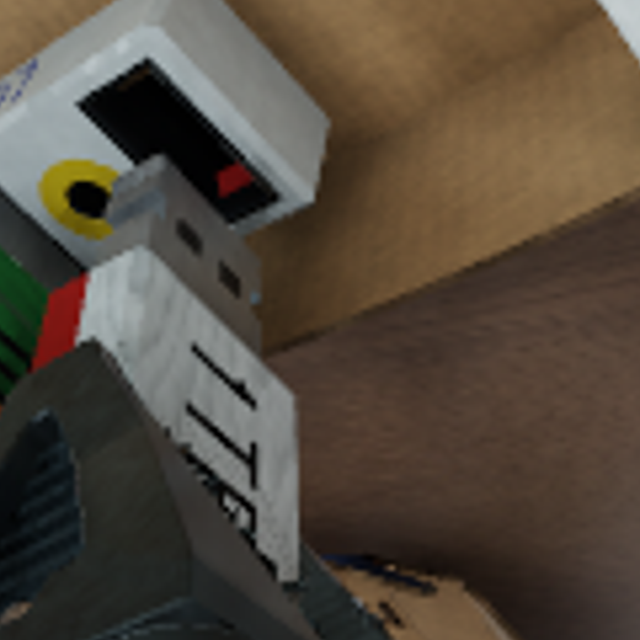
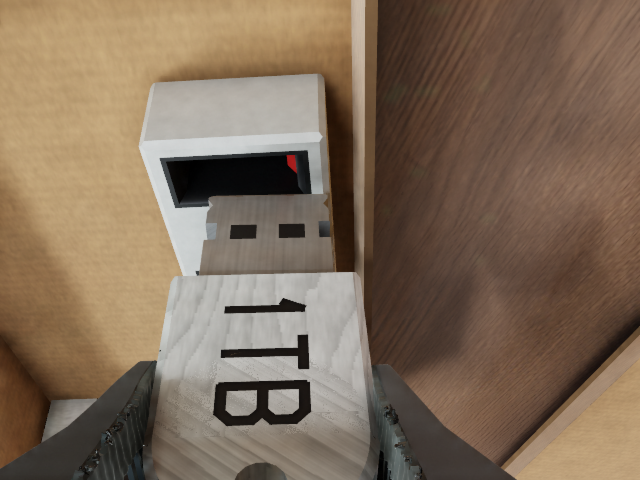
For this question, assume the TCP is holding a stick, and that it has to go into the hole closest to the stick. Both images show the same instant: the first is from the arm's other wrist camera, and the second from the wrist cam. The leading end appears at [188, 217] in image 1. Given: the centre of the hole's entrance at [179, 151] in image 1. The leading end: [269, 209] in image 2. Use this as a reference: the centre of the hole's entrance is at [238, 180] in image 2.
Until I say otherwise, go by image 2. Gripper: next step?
Swing the stick's back end 11.5° away from the viewer, pivoting on its leading end. Roll it 3.8° anticlockwise, as seen from its back end. Move the stick 10 mm to the left and 1 mm toward the viewer. Then slide it straight in.
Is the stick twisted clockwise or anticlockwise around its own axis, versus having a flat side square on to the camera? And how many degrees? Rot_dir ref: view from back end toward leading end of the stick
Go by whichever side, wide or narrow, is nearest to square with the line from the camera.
Anticlockwise, 3.1°
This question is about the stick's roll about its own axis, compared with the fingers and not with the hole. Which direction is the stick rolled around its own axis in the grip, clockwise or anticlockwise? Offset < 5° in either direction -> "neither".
neither
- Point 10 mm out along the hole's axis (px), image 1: [168, 182]
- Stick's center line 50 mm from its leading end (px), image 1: [171, 394]
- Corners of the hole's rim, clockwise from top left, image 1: [86, 105], [148, 67], [271, 196], [208, 227]
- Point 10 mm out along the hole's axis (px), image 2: [236, 205]
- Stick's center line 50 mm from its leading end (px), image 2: [266, 335]
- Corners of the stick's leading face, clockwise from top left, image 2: [210, 193], [326, 191], [326, 225], [214, 227]
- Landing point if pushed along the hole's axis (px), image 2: [270, 185]
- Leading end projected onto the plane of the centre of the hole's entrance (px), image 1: [198, 186]
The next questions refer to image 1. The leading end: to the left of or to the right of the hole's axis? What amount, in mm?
Right, 6 mm
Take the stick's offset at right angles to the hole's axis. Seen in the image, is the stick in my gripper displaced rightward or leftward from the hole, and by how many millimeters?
Rightward, 6 mm
